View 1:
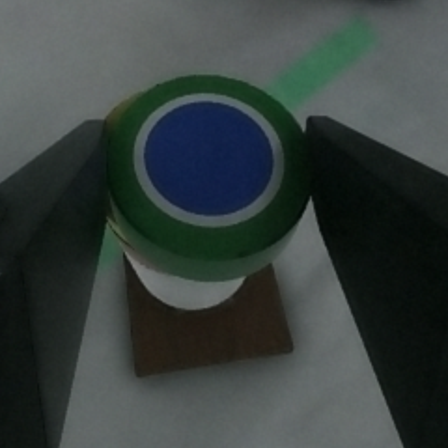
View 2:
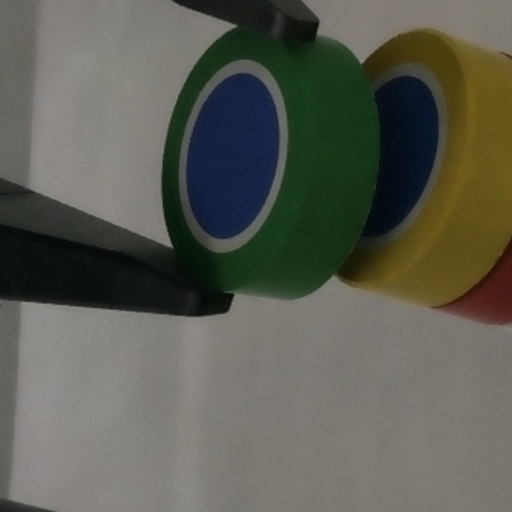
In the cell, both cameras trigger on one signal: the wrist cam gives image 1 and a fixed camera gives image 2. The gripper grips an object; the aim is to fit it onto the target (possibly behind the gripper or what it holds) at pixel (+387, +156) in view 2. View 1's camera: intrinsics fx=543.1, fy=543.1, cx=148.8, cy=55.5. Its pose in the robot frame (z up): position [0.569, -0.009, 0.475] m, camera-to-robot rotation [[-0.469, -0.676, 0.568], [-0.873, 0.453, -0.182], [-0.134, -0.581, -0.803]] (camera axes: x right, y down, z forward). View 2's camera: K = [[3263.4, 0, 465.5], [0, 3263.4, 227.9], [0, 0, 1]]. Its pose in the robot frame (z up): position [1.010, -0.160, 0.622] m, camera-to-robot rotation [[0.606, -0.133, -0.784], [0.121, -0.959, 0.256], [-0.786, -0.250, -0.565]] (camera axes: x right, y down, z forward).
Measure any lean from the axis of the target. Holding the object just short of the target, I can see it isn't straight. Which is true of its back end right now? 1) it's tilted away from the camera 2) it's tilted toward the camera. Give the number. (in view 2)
2

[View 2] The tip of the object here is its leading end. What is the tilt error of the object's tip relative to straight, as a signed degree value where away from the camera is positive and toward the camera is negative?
+3°

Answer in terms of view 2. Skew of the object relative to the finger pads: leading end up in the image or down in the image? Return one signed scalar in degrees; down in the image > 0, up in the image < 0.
0

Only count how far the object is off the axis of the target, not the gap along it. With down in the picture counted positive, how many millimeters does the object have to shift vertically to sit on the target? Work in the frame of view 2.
-6 mm

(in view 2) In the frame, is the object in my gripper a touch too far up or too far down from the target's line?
down

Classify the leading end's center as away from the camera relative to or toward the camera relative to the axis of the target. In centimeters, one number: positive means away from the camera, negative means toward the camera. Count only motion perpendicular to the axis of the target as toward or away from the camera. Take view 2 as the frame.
1.2

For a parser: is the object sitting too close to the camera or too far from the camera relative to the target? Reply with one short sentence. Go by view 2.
It is too far from the camera.

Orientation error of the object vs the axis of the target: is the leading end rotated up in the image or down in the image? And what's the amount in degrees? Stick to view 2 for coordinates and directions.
up, 7 deg
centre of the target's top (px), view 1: (171, 154)
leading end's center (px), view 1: (204, 184)
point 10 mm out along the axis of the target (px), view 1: (166, 134)
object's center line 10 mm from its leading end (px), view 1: (207, 161)
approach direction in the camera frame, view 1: [0.13, 0.58, 0.80]
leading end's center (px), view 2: (303, 168)
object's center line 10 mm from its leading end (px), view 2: (248, 158)
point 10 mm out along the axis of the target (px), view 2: (333, 138)
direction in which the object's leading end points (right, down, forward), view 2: [0.79, 0.13, 0.60]
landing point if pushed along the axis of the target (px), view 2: (337, 178)
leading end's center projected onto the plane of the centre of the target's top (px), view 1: (206, 196)

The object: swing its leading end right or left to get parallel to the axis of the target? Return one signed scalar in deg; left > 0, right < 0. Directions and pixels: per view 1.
-7

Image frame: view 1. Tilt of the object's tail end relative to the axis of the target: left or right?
right
